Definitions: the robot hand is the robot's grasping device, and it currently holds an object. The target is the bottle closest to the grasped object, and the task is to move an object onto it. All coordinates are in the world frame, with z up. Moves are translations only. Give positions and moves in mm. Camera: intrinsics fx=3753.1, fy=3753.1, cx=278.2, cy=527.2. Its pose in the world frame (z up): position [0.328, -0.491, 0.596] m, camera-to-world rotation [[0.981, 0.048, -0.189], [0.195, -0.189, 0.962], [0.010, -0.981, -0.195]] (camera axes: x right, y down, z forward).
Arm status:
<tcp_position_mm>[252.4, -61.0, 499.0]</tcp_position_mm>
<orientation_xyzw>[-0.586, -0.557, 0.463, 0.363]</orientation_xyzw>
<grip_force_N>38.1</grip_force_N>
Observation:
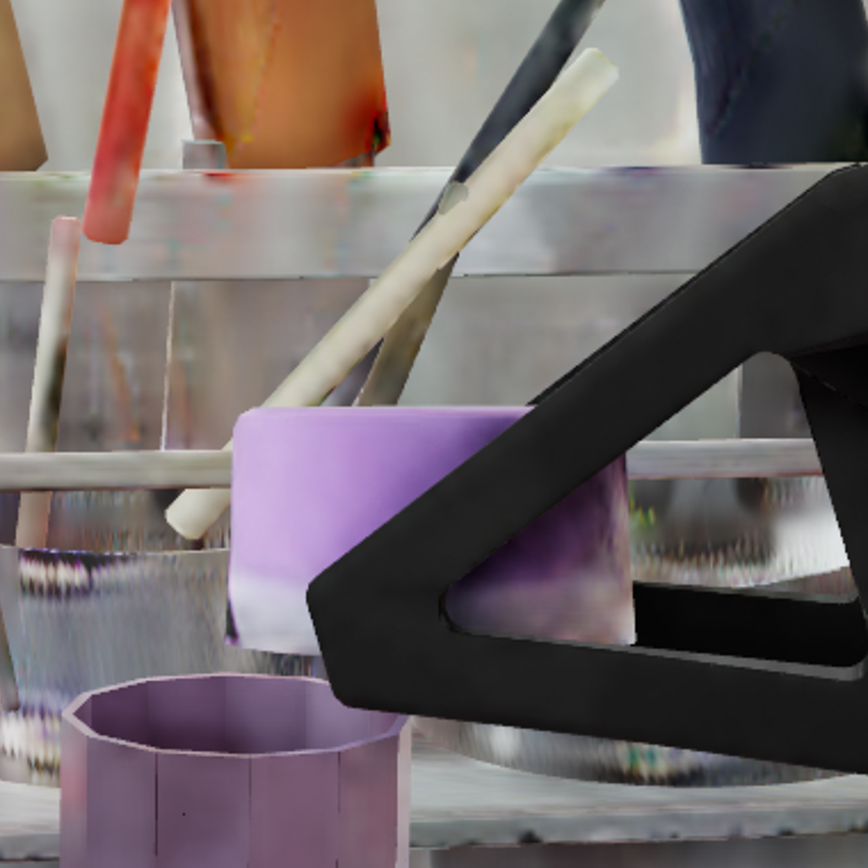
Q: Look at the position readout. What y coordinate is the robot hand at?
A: -61.0 mm
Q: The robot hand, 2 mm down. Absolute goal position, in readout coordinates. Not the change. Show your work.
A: Now at [252.4, -61.0, 499.0]
Move by [0.0, 0.0, -2.0]
x: 252.4 + 0.0 = 252.4
y: -61.0 + 0.0 = -61.0
z: 499.0 - 2.0 = 497.0
=> [252.4, -61.0, 497.0]
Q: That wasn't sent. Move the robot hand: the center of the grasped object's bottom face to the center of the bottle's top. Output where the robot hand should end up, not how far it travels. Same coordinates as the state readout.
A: [228.6, -58.3, 488.7]
